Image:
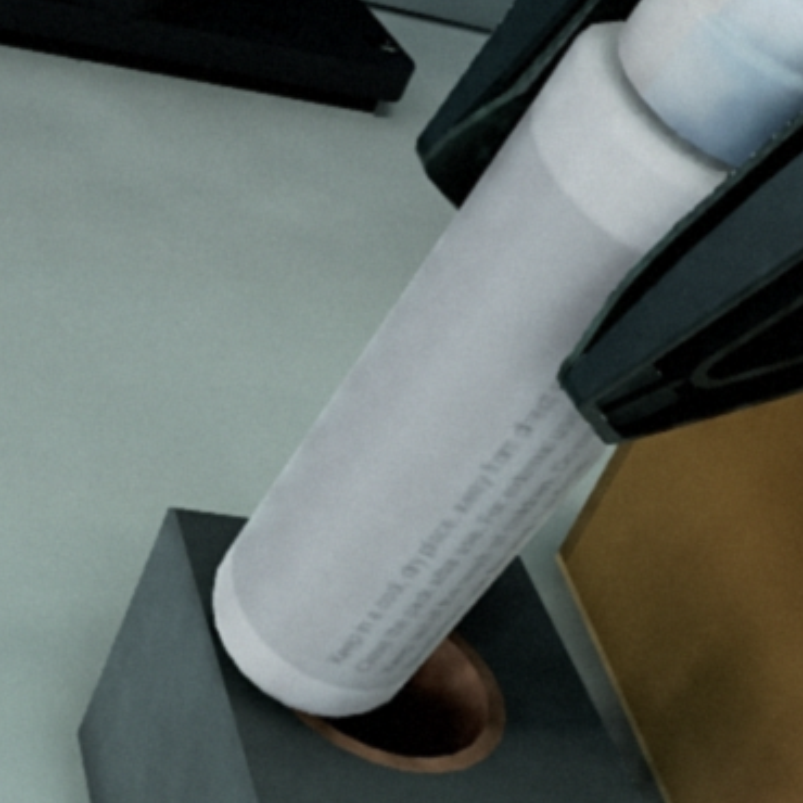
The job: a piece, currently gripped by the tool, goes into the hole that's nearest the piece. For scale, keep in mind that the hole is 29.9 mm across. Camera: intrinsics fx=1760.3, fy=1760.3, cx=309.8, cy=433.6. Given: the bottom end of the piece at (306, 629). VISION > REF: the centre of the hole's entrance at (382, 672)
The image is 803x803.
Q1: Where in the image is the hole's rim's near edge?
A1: (351, 738)

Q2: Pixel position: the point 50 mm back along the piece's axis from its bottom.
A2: (502, 375)

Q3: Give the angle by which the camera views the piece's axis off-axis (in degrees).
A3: 43°

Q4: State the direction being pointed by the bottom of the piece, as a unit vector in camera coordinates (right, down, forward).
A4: [-0.42, 0.62, 0.67]

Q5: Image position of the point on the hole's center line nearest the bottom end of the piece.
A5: (397, 643)

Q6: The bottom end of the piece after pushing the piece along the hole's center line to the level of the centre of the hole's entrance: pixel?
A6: (292, 659)

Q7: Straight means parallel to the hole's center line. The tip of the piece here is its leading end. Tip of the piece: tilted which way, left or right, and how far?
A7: 8° to the left

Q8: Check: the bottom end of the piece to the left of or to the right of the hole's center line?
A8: Left

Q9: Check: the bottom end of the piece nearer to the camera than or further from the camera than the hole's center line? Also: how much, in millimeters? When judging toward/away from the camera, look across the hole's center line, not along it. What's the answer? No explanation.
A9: Nearer, 6.2 mm

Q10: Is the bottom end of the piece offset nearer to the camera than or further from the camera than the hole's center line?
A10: Nearer

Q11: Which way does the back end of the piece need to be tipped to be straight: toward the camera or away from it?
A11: The back end needs to be tipped away from the camera.

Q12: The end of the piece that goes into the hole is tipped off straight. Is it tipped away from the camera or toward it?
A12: away
